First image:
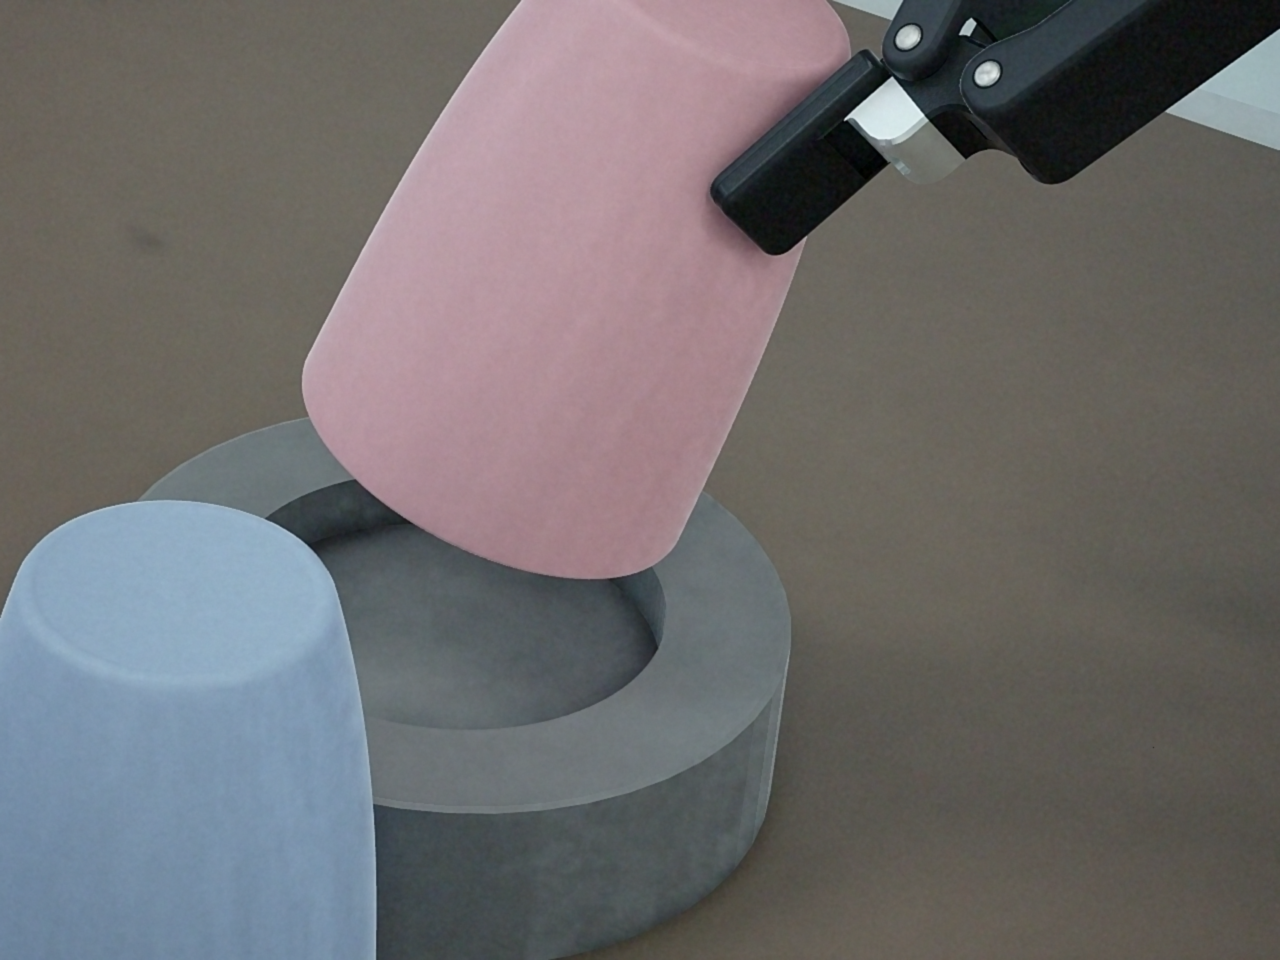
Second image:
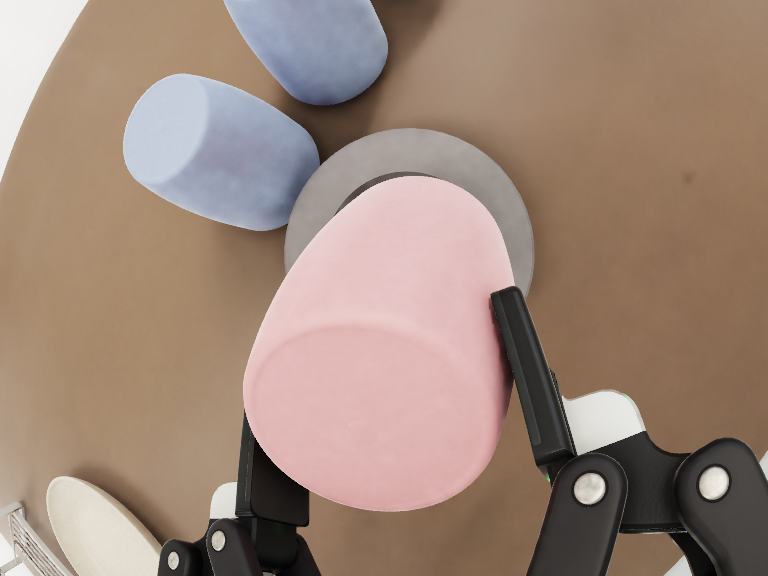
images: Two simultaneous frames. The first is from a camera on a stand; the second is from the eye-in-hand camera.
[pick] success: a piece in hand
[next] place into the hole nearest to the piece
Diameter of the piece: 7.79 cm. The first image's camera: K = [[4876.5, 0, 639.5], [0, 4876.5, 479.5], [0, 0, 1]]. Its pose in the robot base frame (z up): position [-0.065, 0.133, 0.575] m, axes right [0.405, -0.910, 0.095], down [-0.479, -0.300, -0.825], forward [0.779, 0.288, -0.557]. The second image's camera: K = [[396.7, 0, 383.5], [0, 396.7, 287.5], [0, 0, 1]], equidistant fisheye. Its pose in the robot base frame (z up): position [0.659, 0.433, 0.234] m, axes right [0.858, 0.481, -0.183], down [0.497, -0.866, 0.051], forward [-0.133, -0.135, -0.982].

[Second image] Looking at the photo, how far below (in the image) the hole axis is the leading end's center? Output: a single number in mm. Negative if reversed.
7

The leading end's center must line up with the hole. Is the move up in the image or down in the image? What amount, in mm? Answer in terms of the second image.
Up, 7 mm

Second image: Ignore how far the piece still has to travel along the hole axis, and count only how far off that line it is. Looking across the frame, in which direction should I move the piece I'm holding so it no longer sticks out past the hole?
To the left.

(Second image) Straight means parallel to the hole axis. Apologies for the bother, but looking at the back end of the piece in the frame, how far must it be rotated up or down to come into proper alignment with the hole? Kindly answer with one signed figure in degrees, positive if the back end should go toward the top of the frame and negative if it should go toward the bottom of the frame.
+18°
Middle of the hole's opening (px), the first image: (447, 596)
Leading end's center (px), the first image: (492, 448)
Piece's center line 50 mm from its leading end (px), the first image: (597, 236)
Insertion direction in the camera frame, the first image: [-0.10, 0.82, 0.56]
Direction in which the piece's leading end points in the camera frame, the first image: [-0.40, 0.78, 0.49]
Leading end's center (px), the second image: (416, 266)
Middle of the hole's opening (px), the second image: (404, 252)
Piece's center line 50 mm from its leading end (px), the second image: (400, 316)
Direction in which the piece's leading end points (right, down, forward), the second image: [0.17, -0.36, 0.92]
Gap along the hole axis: 28 mm
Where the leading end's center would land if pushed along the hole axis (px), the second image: (421, 266)
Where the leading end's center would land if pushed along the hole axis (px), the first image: (481, 569)

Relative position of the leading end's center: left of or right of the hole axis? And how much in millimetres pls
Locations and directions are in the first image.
Right, 6 mm

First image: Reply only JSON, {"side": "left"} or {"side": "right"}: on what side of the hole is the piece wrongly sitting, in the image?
{"side": "right"}
